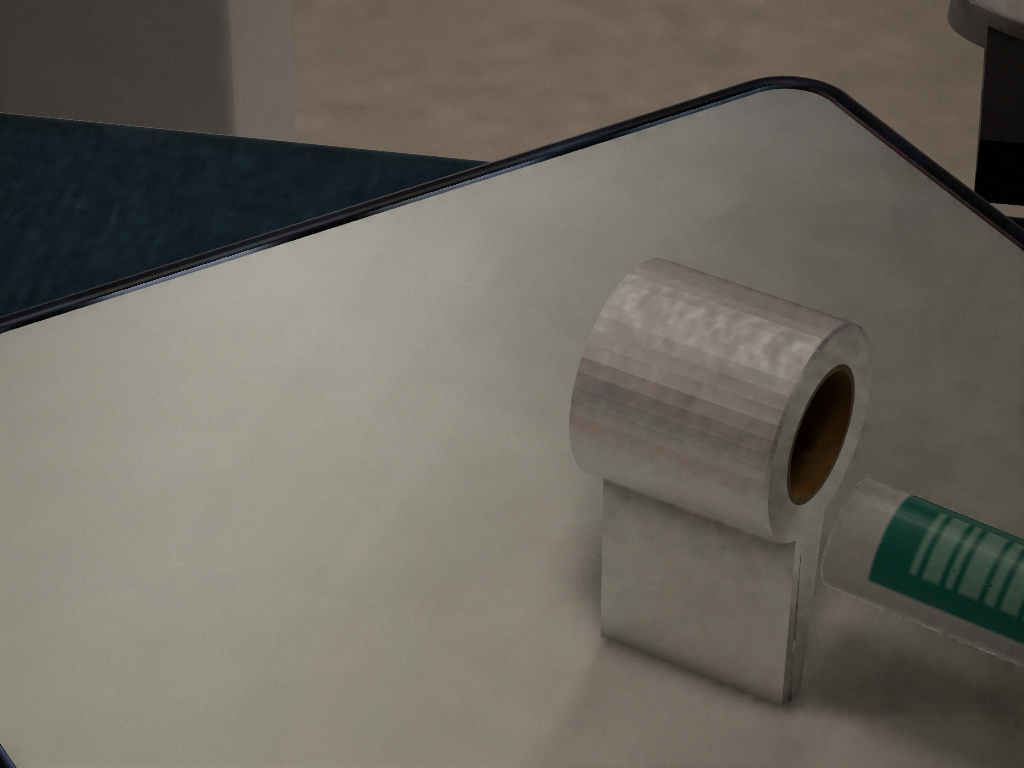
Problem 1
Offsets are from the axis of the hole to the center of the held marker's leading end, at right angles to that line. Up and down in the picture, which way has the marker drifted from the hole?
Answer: Down
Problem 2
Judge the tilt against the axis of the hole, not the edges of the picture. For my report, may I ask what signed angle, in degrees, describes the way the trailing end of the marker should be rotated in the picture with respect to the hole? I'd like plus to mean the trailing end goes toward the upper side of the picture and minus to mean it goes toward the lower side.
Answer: +2°
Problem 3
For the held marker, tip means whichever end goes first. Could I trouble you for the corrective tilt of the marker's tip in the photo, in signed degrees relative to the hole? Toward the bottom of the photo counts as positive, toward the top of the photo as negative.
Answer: +2°
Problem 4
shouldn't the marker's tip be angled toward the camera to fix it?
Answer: no
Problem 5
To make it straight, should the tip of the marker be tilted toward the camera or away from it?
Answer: The tip should be tilted 3° away from the camera.
